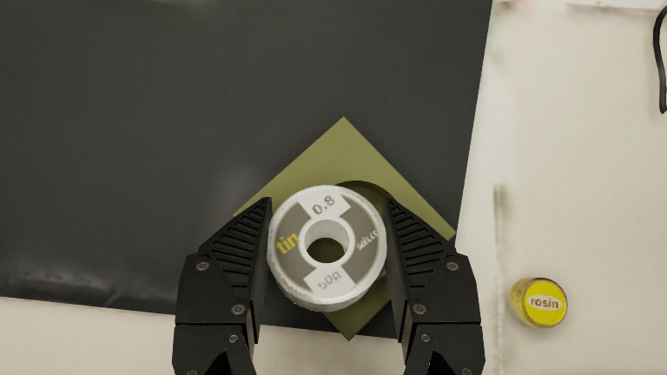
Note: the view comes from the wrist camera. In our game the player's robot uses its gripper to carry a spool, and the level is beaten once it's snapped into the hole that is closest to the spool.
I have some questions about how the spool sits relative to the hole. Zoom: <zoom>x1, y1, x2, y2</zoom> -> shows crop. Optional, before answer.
<zoom>180, 115, 440, 375</zoom>
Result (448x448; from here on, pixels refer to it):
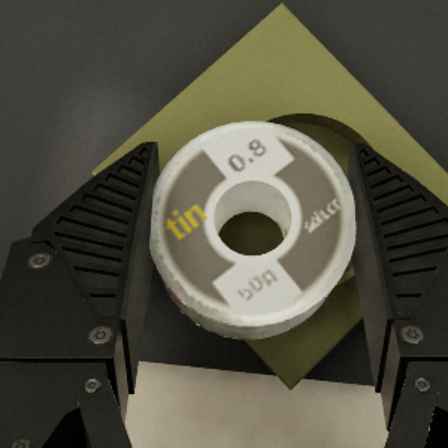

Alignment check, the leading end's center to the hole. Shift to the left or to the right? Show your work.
Leading end at [250, 244], hole at [302, 201]
Gap along the axis ≈ 7.3 mm
Pushed straight in, it lands at [249, 244]
Its miss has a component of 53.4 px to the left
Scale that way ≈ 3.11 px/mm
Offset = 53.4 / 3.11 = 17.2 mm
Answer: Right

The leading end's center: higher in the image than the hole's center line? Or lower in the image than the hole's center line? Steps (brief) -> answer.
Leading end at [250, 244], hole at [302, 201]
Gap along the axis ≈ 7.3 mm
Pushed straight in, it lands at [249, 244]
Its miss has a component of 43.9 px toward the bottom of the picture
Scale that way ≈ 3.15 px/mm
Offset = 43.9 / 3.15 = 13.9 mm
Answer: Lower

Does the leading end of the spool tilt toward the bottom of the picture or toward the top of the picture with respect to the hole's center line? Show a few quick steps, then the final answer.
Leading end at [250, 244]
30 mm back along its center line: [254, 217]
If it were straight, that would be at [254, 242]
The difference has a component of 25.3 px toward the top of the picture
At about 3.75 px/mm, that's 25.3 / 3.75 = 6.7 mm
Its rear end leans asin(6.7 / 30) = 13° that way, so its leading end points toward the bottom of the picture
Answer: Down
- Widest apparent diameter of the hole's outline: 180 px
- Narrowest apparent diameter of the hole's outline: 176 px
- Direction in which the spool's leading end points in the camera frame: [-0.06, 0.39, 0.92]
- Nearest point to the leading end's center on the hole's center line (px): [305, 199]
